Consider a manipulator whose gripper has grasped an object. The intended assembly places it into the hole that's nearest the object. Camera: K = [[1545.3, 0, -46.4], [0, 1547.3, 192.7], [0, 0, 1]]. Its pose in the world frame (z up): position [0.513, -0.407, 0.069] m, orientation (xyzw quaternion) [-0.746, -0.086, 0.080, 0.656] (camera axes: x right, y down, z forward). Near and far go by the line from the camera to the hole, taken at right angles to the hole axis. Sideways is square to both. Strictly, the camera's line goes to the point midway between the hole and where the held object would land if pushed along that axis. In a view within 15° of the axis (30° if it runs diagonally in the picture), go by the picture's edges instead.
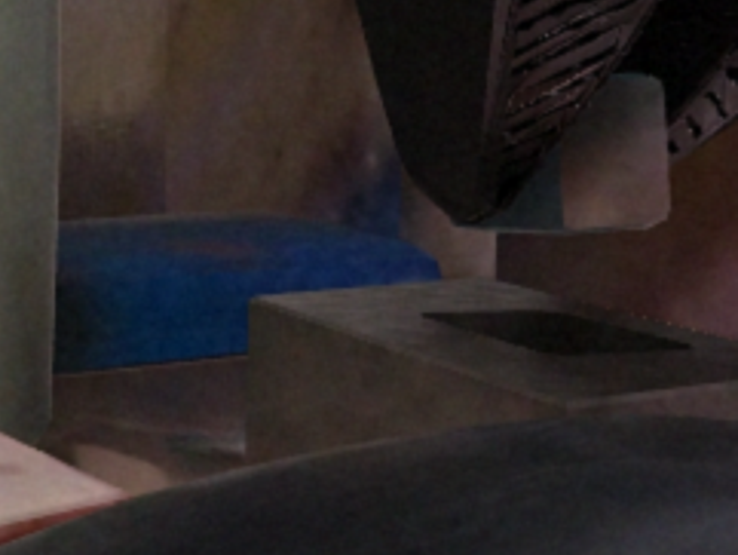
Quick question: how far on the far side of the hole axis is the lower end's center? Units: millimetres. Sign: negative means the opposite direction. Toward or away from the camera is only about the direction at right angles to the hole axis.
0.0
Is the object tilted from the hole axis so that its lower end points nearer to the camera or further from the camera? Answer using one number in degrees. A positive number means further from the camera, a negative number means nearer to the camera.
-4.1
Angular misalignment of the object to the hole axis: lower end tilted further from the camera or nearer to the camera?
nearer
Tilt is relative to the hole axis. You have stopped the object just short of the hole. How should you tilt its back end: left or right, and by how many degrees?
Right, 5.3°
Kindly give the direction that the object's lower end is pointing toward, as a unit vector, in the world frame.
[0.08, -0.08, -0.99]
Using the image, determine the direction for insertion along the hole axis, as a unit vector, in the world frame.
[0.00, 0.00, -1.00]
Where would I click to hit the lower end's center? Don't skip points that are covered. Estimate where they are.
x=554, y=229
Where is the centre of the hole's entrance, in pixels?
x=550, y=329
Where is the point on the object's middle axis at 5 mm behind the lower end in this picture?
x=552, y=182
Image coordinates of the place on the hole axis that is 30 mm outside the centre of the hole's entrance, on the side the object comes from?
x=562, y=48
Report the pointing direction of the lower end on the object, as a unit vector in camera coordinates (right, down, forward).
[0.07, 1.00, 0.03]
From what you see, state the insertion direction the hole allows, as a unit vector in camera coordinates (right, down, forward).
[0.01, 0.99, 0.13]
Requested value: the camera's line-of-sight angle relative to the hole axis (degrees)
78.3
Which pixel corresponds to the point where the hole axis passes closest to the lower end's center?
x=554, y=229
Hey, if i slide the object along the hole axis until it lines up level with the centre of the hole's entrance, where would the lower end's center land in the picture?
x=550, y=329
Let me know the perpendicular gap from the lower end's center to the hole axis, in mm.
0.0
